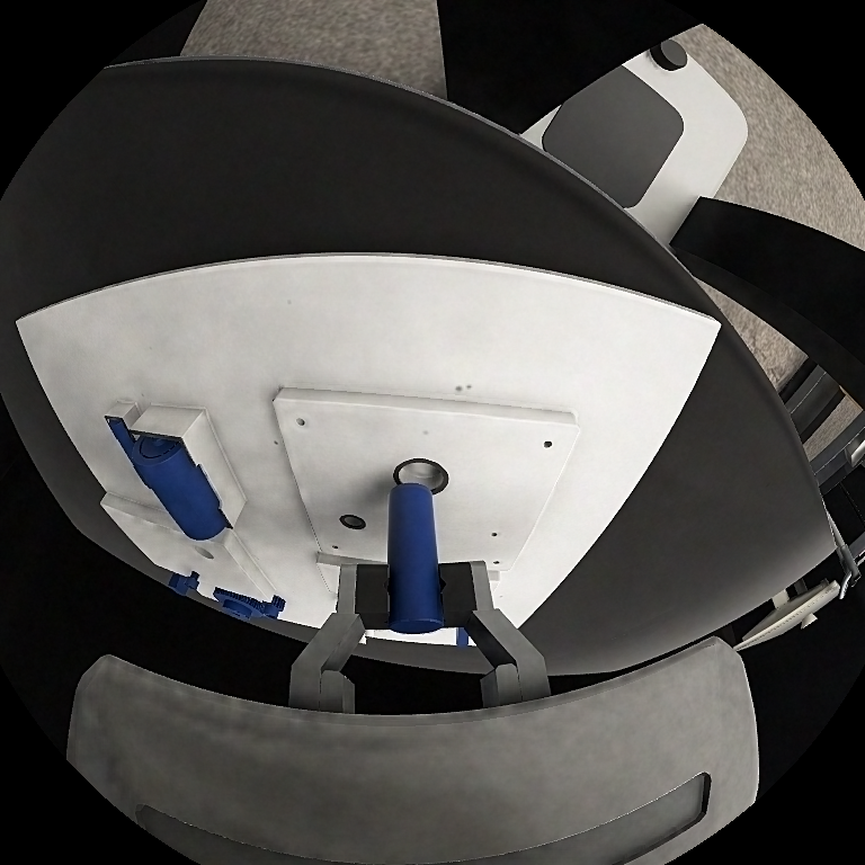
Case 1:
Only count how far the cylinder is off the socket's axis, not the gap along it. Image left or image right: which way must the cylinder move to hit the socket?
Image right

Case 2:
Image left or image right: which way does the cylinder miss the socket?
Image left

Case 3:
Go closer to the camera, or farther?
Farther.

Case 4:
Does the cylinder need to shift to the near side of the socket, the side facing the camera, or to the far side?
far

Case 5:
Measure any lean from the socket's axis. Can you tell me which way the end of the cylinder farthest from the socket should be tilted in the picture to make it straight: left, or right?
Left

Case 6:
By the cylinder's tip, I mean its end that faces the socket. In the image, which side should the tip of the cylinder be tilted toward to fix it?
Right
